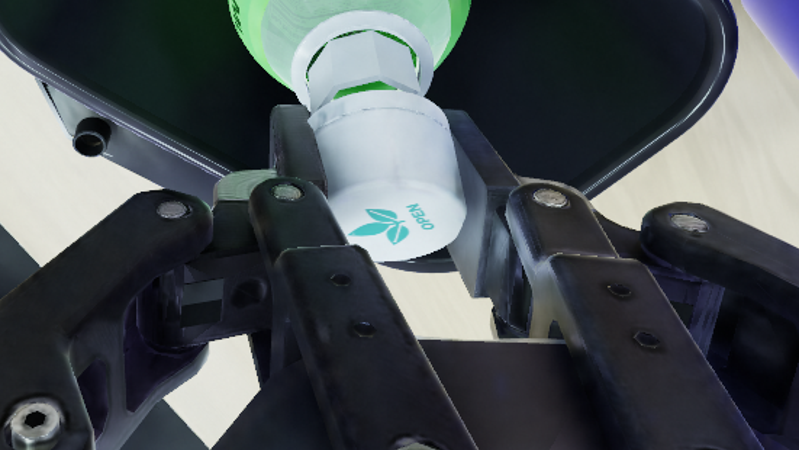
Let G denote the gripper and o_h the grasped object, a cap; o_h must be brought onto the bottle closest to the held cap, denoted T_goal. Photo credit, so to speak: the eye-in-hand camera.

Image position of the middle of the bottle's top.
(370, 123)

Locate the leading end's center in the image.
(373, 134)

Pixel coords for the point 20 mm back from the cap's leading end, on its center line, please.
(386, 222)

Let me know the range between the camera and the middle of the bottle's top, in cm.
16.7 cm

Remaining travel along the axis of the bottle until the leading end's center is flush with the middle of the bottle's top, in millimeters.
3.9 mm

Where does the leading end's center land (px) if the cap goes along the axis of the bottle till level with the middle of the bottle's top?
(371, 123)

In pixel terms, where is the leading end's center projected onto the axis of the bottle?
(372, 135)

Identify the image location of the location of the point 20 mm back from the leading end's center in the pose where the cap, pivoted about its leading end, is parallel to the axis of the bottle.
(384, 204)

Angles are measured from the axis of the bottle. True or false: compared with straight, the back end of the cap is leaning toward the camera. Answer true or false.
false
